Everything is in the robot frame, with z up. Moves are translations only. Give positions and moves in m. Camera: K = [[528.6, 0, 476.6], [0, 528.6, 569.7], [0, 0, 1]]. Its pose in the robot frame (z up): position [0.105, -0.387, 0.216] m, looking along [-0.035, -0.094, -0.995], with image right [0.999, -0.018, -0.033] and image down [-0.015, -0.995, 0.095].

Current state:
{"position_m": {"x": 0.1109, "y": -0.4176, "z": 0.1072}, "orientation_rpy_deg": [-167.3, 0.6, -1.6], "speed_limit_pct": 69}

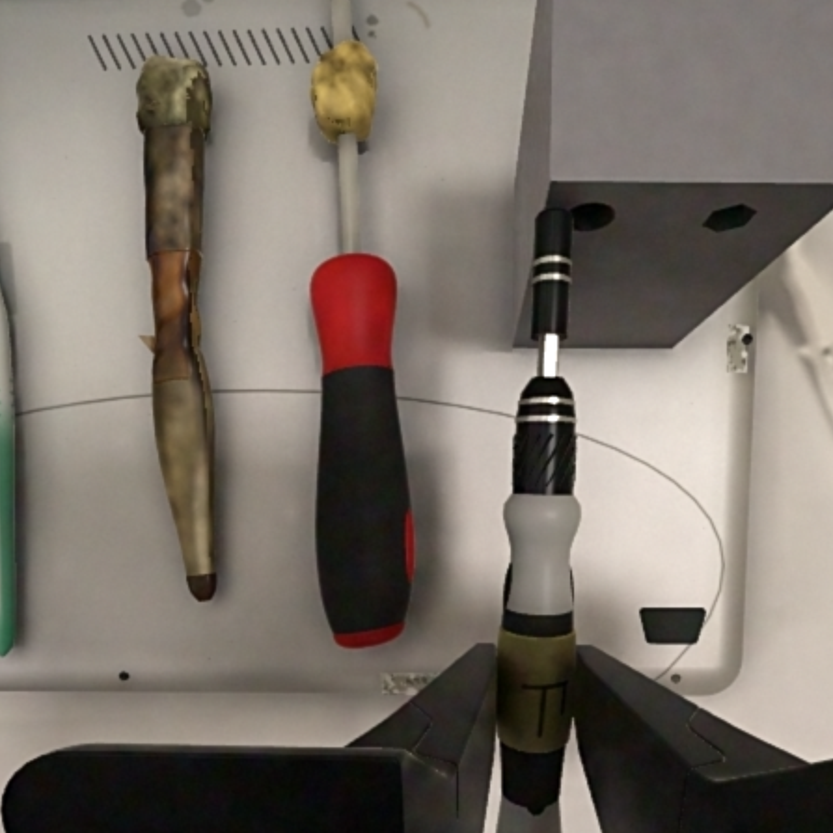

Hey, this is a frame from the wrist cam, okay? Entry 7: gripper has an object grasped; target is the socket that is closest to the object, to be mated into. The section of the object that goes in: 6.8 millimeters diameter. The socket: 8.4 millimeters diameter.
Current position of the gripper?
{"x": 0.1109, "y": -0.4176, "z": 0.1072}
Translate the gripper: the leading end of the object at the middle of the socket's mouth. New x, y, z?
{"x": 0.1175, "y": -0.4162, "z": 0.1038}
